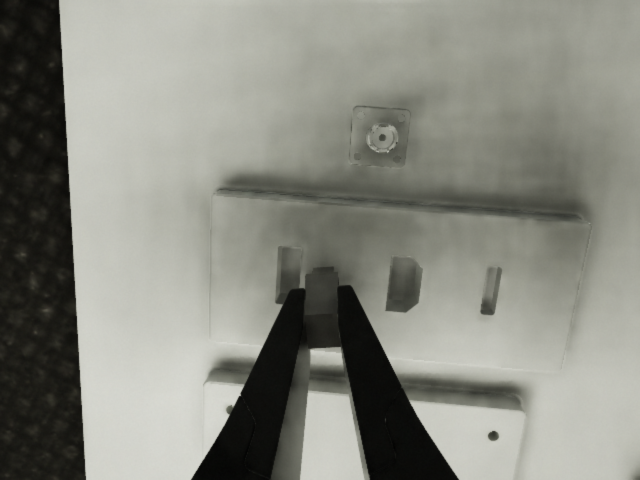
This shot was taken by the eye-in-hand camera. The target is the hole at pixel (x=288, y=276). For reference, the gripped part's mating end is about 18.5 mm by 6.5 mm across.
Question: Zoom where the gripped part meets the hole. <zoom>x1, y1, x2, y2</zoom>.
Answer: <zoom>240, 240, 410, 410</zoom>
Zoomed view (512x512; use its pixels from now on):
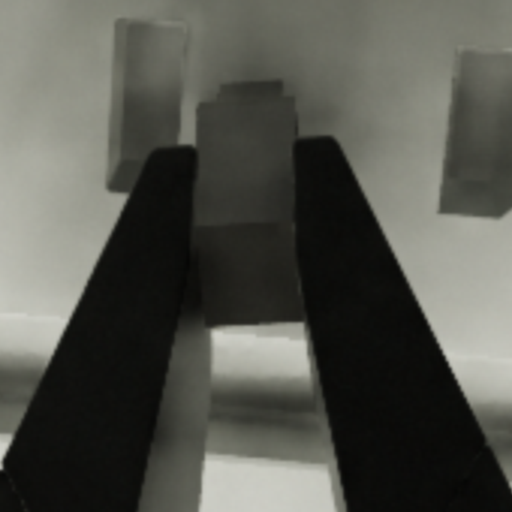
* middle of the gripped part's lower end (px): (258,164)
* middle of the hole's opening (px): (146,108)
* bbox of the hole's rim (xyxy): [106, 16, 187, 197]
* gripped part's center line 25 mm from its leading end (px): (249,270)
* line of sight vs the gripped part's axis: 22°
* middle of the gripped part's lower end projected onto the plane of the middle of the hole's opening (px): (259,158)
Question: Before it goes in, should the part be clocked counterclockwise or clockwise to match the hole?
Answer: clockwise
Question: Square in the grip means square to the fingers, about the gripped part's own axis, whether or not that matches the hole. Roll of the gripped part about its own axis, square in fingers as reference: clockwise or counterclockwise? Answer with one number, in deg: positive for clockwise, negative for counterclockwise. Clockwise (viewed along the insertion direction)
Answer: 0
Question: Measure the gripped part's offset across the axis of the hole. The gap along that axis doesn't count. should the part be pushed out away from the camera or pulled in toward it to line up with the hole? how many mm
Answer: pulled in toward the camera, 2.3 mm
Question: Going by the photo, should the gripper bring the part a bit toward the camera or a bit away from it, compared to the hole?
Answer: A bit toward the camera, 2.3 mm.
